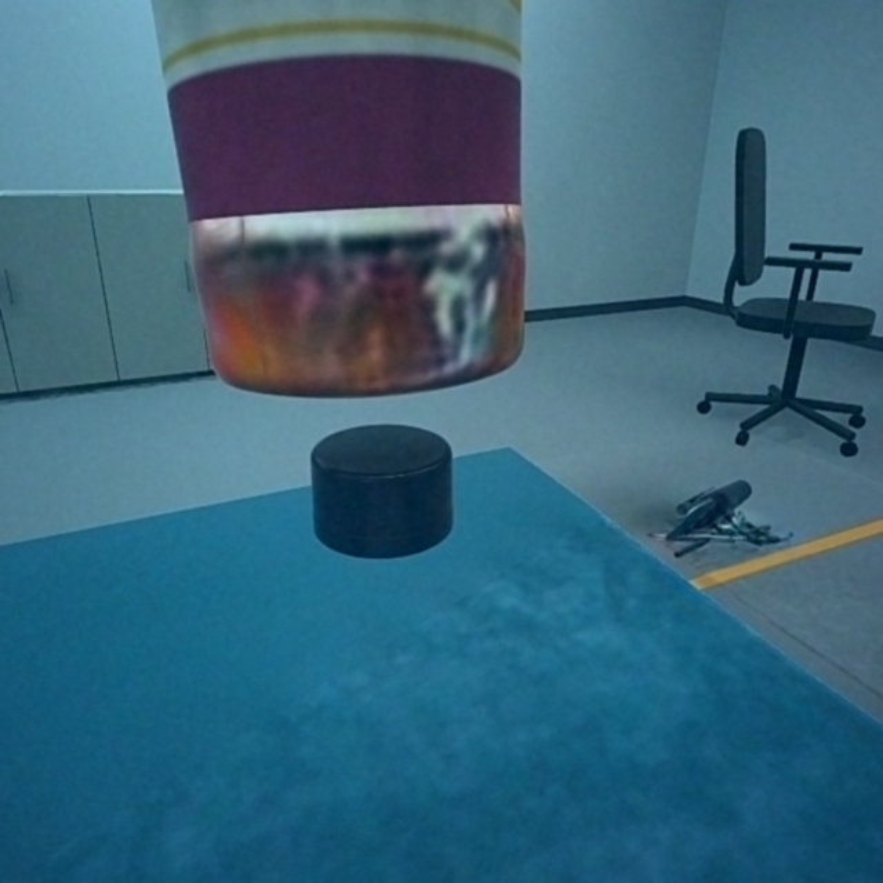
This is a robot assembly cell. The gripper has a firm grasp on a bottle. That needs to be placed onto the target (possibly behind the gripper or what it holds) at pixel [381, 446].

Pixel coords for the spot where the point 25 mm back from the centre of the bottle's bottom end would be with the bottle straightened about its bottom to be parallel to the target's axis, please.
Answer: (369, 249)
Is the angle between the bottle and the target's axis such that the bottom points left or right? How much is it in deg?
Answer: 3 deg right
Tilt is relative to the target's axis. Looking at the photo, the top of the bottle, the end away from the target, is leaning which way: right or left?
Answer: left
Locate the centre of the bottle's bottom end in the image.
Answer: (372, 372)
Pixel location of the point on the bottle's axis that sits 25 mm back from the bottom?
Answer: (362, 248)
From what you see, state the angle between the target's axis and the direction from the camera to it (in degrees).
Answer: 68
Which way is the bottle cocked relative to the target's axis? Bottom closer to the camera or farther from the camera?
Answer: closer
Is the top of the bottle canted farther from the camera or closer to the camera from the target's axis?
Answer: farther
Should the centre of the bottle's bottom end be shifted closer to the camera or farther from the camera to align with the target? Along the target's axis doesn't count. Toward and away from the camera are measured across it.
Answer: closer
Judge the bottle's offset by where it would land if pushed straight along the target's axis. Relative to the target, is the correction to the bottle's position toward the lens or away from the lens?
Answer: Toward the lens
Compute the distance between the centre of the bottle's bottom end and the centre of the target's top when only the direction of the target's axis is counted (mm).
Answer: 15
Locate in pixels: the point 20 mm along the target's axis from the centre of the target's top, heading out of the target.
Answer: (379, 354)
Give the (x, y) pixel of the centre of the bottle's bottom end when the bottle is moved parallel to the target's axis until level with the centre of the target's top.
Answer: (374, 439)
